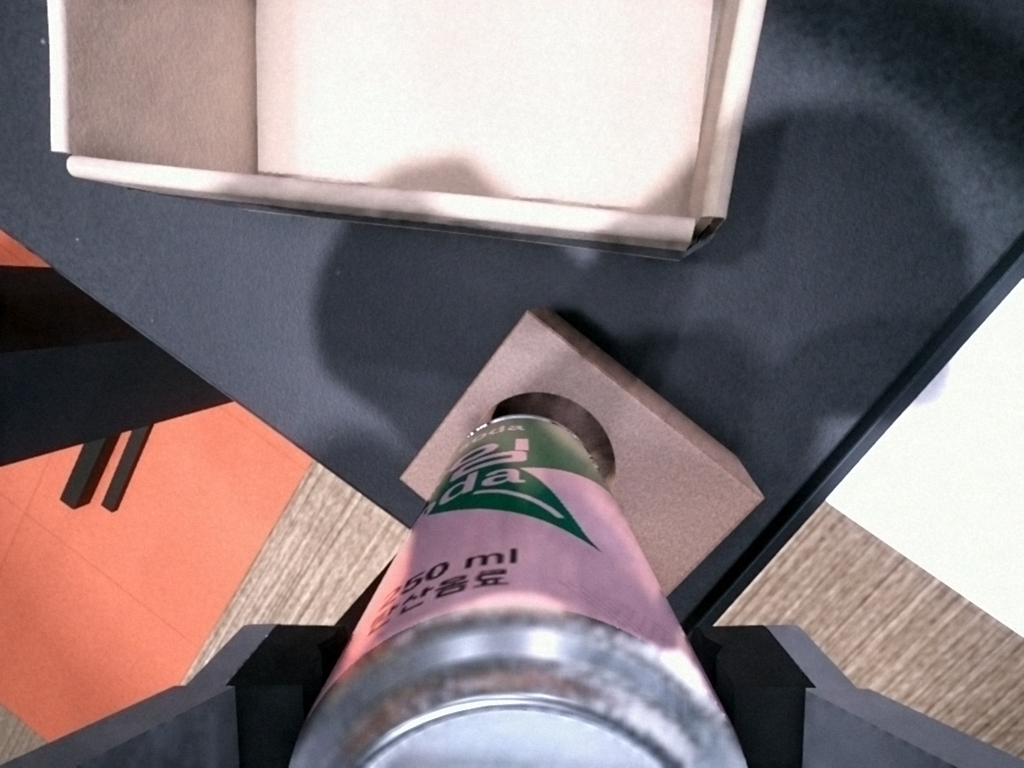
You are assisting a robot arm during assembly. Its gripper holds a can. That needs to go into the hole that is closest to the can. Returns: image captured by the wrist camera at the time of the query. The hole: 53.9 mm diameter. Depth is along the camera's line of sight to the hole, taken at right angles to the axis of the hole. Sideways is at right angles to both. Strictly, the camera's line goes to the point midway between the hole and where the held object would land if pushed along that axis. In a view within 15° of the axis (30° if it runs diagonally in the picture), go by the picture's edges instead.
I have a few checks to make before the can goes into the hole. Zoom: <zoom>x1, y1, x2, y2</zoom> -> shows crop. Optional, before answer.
<zoom>30, 158, 640, 768</zoom>
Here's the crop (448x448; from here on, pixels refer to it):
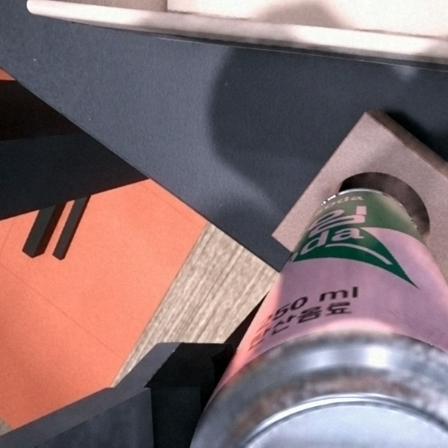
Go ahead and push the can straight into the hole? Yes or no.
No. Swing the can's rear end 8° to the left and 7° away from the viewer, pivoting on its leading end. Move the can 2 mm to the right and 5 mm toward the viewer. Then slide it straight in.
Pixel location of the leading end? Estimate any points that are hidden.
[361, 243]
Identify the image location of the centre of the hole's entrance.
[373, 226]
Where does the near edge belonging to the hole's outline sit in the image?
[398, 178]
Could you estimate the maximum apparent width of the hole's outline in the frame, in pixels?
112
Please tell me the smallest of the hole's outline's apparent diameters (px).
105
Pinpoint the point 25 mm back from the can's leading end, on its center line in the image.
[360, 262]
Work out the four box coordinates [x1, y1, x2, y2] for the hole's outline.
[320, 172, 429, 279]
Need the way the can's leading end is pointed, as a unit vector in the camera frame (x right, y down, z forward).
[0.02, -0.11, 0.99]
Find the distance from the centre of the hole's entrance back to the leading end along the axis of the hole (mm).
14
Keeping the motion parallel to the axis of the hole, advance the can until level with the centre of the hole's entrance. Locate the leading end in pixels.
[366, 234]
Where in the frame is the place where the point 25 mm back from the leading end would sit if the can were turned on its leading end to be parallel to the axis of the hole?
[349, 265]
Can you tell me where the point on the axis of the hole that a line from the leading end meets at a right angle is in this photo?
[369, 235]
